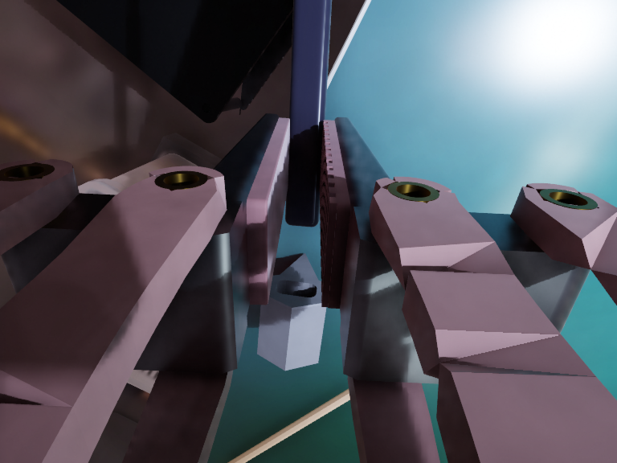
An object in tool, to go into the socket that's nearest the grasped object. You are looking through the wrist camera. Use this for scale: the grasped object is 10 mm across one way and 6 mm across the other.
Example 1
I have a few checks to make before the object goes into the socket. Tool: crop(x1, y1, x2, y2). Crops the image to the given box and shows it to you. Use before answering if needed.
crop(150, 130, 420, 400)
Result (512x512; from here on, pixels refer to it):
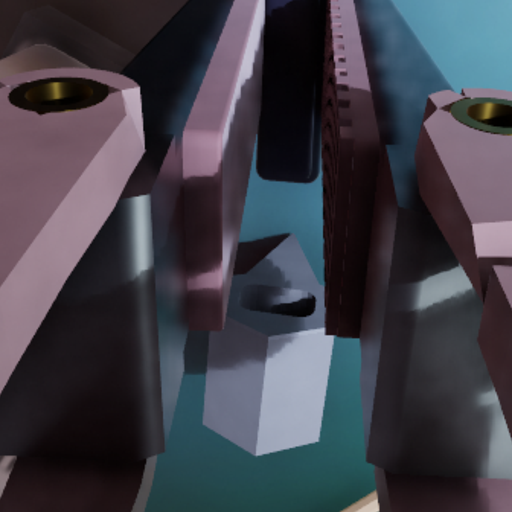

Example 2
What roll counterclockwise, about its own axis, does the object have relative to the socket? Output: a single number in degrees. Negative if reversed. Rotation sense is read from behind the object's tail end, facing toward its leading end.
-7

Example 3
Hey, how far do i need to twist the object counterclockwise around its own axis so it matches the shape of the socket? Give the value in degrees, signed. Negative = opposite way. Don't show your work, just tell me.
7

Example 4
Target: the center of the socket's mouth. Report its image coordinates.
(277, 300)

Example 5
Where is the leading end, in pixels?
(288, 181)

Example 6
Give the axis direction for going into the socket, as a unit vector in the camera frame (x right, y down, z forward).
[-0.11, 0.93, 0.36]

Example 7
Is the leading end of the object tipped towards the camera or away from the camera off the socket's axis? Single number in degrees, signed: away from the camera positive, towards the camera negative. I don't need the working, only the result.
-10

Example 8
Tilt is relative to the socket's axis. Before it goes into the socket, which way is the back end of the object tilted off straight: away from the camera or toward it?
The back end is tilted 10° away from the camera.

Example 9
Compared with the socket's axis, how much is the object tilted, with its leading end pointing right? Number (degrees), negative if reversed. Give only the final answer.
4

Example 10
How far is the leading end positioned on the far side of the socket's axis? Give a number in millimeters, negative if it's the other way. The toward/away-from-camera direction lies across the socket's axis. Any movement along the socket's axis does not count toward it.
-0.4

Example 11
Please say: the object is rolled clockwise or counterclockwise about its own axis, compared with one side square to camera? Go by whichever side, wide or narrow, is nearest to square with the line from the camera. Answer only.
clockwise

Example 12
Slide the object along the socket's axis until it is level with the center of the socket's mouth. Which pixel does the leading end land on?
(274, 301)

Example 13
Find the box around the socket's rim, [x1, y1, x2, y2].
[238, 284, 316, 317]

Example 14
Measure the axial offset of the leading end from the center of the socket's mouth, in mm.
21.6 mm

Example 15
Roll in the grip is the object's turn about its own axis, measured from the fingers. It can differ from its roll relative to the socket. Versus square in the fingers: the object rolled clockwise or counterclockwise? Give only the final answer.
clockwise

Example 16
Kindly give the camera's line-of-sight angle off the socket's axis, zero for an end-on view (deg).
60°
